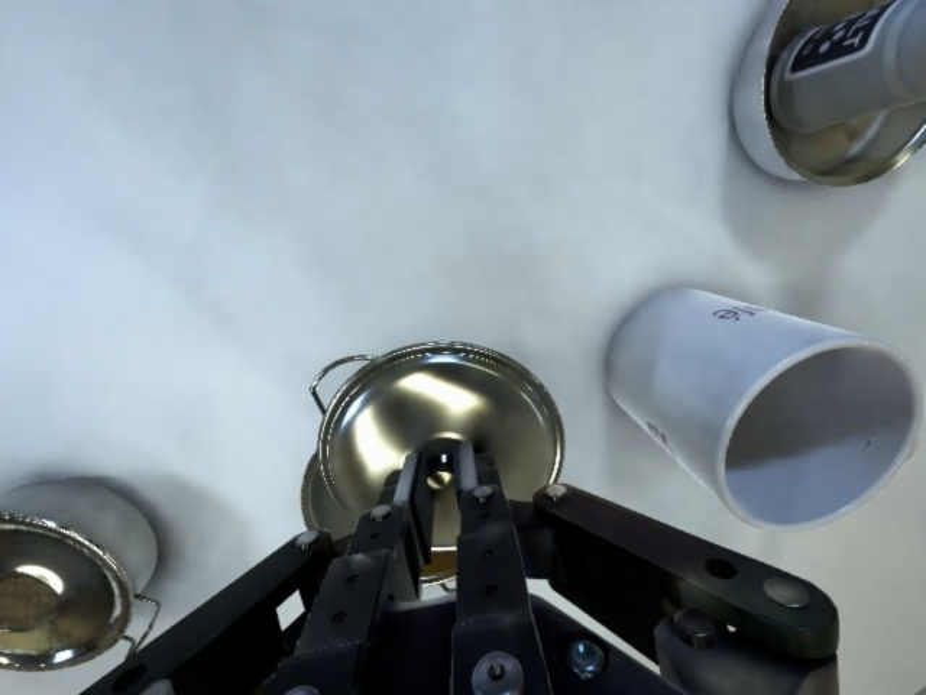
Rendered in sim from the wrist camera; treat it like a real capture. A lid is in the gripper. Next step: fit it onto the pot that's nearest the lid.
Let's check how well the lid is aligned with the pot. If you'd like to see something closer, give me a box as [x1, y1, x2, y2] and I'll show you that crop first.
[190, 160, 710, 680]
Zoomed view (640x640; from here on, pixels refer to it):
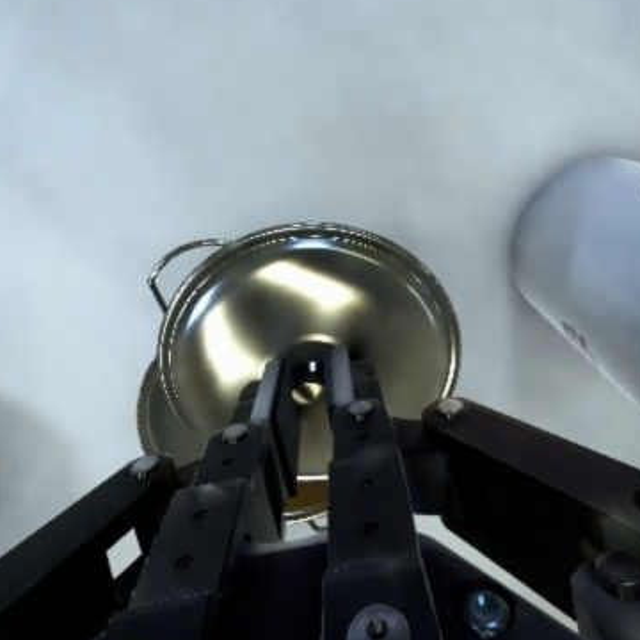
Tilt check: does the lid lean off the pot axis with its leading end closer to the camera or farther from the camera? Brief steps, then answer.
If it were straight, the lid would be seen about 33° from end-on
It's seen about 35° from end-on
Its rear end leans 35 - 33 = 2° farther from the camera, so its leading end points closer to the camera
=> closer
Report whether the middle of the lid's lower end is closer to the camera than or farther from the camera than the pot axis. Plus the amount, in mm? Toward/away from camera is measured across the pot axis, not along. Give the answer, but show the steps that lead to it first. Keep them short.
Leading end at (312, 365), pot at (280, 418)
Gap along the axis ≈ 5.3 mm
Pushed straight on, it lands at (310, 355)
Its miss has a component of 59.8 px closer to the camera
Scale that way ≈ 2.53 px/mm
Offset = 59.8 / 2.53 = 23.6 mm
=> closer, 23.6 mm
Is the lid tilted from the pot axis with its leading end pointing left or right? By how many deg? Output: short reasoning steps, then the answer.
Leading end at (312, 365)
10 mm back along its center line: (312, 384)
If it were straight, that would be at (314, 383)
The difference has a component of 1.8 px left
At about 3.31 px/mm, that's 1.8 / 3.31 = 0.5 mm
Its rear end leans asin(0.5 / 10) = 3° that way, so its leading end points right
=> right, 3°
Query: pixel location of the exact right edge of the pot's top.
(416, 405)
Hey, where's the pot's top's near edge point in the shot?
(271, 291)
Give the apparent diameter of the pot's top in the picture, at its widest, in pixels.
281 px
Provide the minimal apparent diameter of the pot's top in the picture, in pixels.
232 px
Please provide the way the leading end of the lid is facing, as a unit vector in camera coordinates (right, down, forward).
[-0.06, -0.34, 0.94]
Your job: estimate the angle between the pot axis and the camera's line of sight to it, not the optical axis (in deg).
38°
